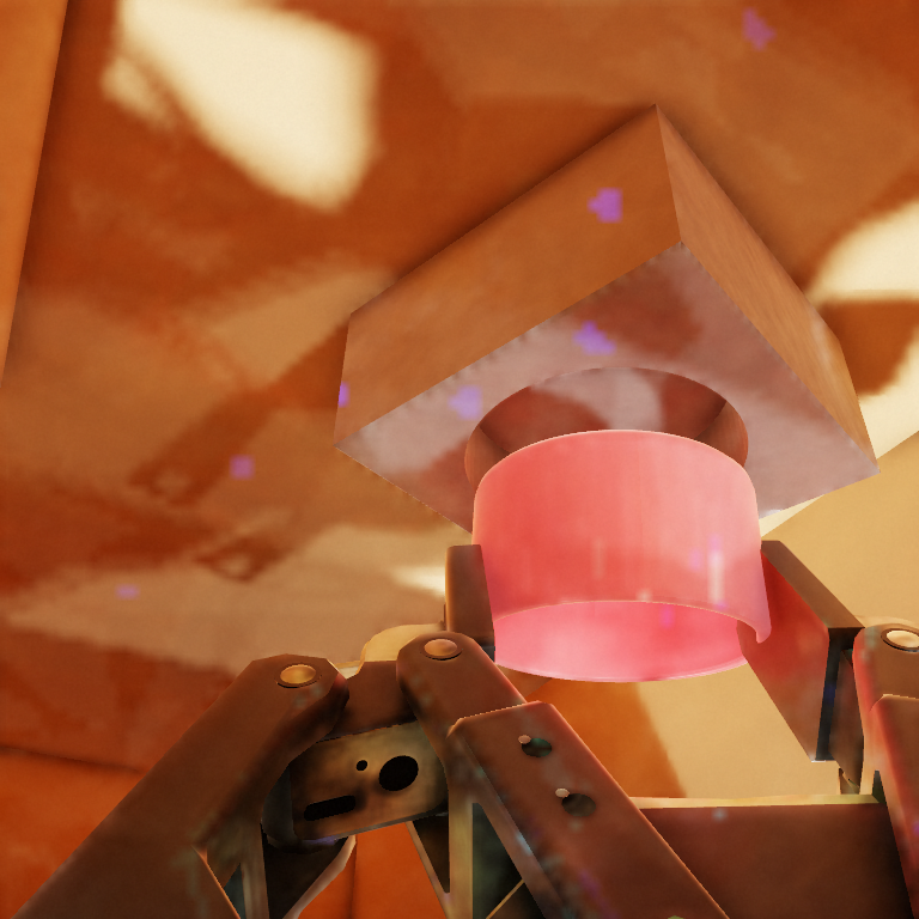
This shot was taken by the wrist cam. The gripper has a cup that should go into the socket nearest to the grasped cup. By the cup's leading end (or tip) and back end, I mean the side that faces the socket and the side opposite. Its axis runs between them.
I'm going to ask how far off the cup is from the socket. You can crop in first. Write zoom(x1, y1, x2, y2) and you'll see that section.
zoom(360, 220, 870, 730)
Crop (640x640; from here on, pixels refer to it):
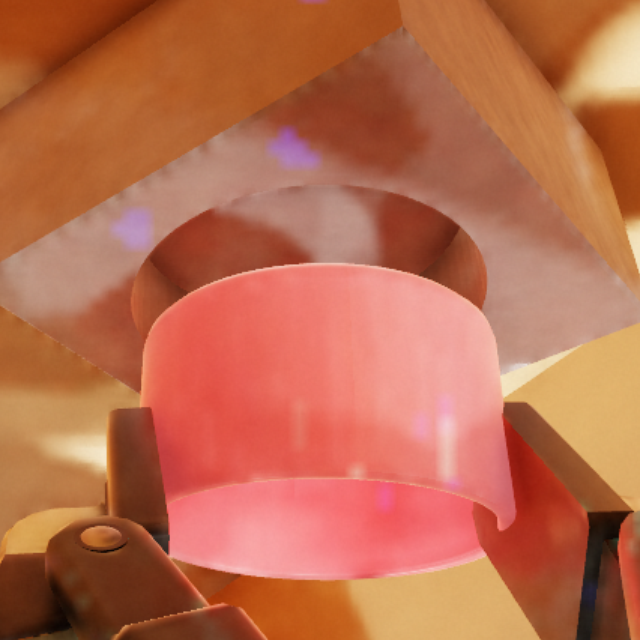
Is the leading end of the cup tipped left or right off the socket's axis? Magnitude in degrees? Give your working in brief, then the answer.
Leading end at (315, 337)
30 mm back along its center line: (321, 527)
If it were straight, that would be at (331, 513)
The difference has a component of 11.9 px left
At about 7.21 px/mm, that's 11.9 / 7.21 = 1.7 mm
Its back end leans asin(1.7 / 30) = 3° that way, so its leading end points right
So: Right, 3°
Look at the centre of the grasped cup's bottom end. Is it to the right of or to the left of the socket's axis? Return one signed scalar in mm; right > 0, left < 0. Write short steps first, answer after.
Leading end at (315, 337), socket at (306, 304)
Gap along the axis ≈ 6.6 mm
Pushed straight in, it lands at (312, 303)
Its miss has a component of 5.9 px right
Scale that way ≈ 6.42 px/mm
Offset = 5.9 / 6.42 = 0.9 mm
So: 0.9
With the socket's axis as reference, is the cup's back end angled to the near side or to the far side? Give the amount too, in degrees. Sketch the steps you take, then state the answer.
Leading end at (315, 337)
30 mm back along its center line: (321, 527)
If it were straight, that would be at (331, 513)
The difference has a component of 16.2 px to the far side
At about 3.23 px/mm, that's 16.2 / 3.23 = 5.0 mm
Its back end leans asin(5.0 / 30) = 10° that way, so its leading end points to the near side
So: Far side, 10°
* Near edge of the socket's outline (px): (294, 186)
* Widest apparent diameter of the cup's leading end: 334 px
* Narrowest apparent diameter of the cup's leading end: 143 px
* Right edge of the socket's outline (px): (487, 288)
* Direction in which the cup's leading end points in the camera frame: [0.05, -0.89, 0.46]
